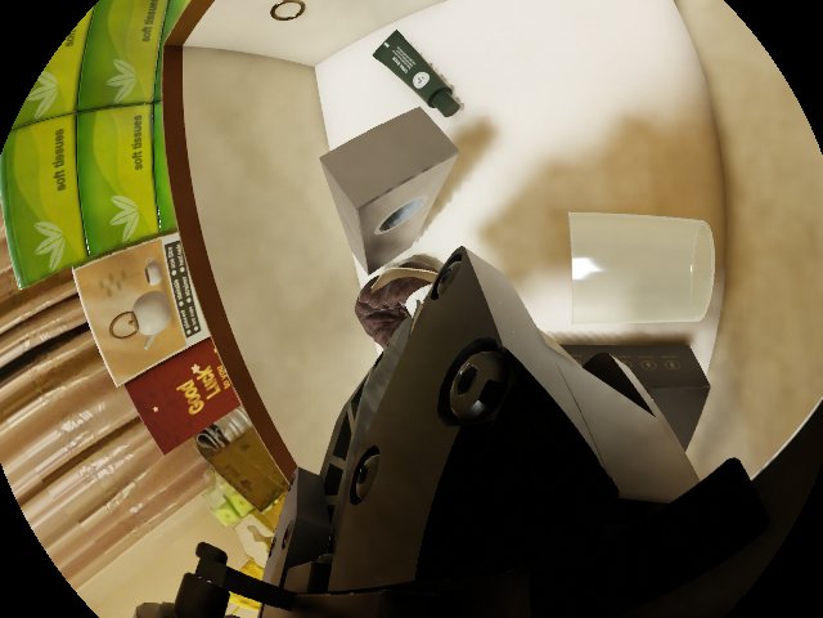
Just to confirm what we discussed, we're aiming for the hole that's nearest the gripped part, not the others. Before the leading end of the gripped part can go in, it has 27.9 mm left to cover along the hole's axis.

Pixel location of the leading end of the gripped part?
[425, 296]
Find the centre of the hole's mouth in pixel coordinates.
[401, 215]
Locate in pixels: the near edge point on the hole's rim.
[398, 209]
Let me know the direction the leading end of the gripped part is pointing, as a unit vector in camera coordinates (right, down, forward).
[-0.41, -0.82, 0.39]
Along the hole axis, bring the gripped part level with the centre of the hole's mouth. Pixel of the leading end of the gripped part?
[380, 231]
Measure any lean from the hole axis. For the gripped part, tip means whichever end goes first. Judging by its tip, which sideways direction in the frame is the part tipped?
Right
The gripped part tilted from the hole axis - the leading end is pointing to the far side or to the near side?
far side
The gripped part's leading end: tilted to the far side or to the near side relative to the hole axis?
far side
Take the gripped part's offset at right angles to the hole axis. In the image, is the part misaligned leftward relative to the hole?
Yes
